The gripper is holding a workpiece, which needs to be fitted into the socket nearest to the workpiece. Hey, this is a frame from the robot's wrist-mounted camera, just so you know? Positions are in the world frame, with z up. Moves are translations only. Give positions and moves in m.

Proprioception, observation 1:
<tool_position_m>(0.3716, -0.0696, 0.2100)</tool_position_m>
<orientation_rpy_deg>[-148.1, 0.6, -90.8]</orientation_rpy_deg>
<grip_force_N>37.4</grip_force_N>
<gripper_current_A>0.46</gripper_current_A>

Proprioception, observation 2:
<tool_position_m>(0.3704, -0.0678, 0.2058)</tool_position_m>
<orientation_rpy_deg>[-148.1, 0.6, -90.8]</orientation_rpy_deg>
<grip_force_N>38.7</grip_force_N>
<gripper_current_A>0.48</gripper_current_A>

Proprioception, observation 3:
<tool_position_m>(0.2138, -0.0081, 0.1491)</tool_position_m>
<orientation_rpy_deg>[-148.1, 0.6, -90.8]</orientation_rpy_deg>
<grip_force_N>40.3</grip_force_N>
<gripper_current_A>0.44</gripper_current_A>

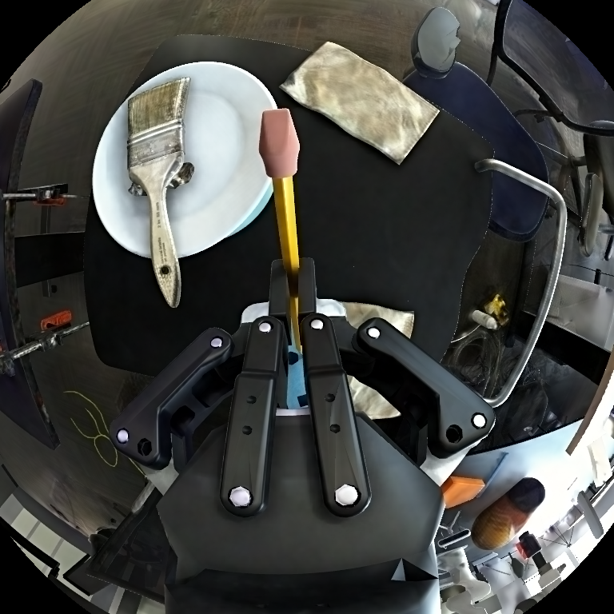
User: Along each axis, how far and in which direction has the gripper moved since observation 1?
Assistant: (-0.1578, 0.0615, -0.0609)
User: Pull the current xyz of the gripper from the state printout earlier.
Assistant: (0.2138, -0.0081, 0.1491)
